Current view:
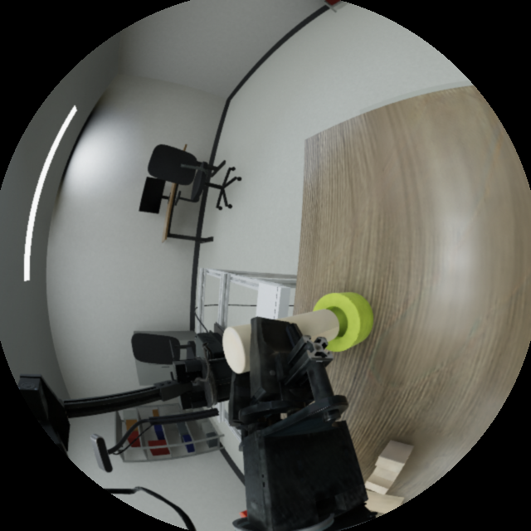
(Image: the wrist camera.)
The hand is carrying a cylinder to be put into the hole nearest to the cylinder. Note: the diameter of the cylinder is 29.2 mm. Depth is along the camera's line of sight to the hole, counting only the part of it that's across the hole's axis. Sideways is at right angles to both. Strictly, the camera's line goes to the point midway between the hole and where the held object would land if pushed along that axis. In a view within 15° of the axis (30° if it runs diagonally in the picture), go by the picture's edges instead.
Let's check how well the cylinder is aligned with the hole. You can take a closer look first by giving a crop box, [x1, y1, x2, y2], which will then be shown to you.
[190, 240, 390, 440]
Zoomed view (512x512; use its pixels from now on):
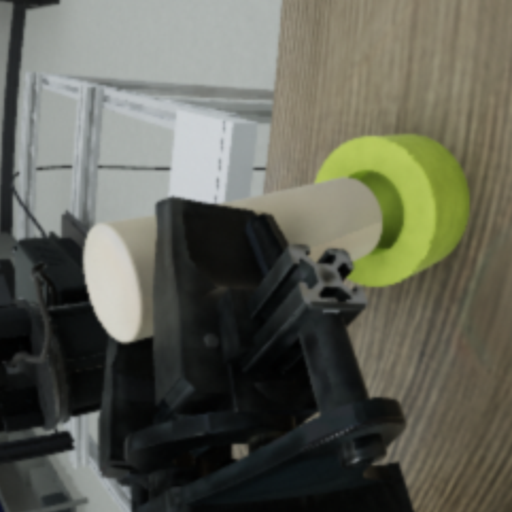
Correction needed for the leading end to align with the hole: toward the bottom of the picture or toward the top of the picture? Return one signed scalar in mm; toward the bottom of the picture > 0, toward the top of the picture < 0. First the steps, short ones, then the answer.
Leading end at [348, 218], hole at [367, 213]
Gap along the axis ≈ 11.2 mm
Pushed straight in, it lands at [366, 213]
Its miss has a component of 0.4 px toward the bottom of the picture
Scale that way ≈ 2.71 px/mm
Offset = 0.4 / 2.71 = 0.1 mm
Answer: -0.1
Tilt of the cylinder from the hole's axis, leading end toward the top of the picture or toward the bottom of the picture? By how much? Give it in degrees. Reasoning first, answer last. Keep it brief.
Leading end at [348, 218]
50 mm back along its center line: [239, 252]
If it were straight, that would be at [238, 241]
The difference has a component of 10.3 px toward the bottom of the picture
At about 3.55 px/mm, that's 10.3 / 3.55 = 2.9 mm
Its back end leans asin(2.9 / 50) = 3° that way, so its leading end points toward the top of the picture
Answer: up, 3°
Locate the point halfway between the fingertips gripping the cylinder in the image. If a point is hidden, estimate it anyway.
[181, 260]
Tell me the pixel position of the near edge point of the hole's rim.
[403, 203]
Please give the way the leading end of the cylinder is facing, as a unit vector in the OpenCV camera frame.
[0.81, 0.02, 0.59]
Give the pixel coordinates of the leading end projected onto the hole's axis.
[349, 217]
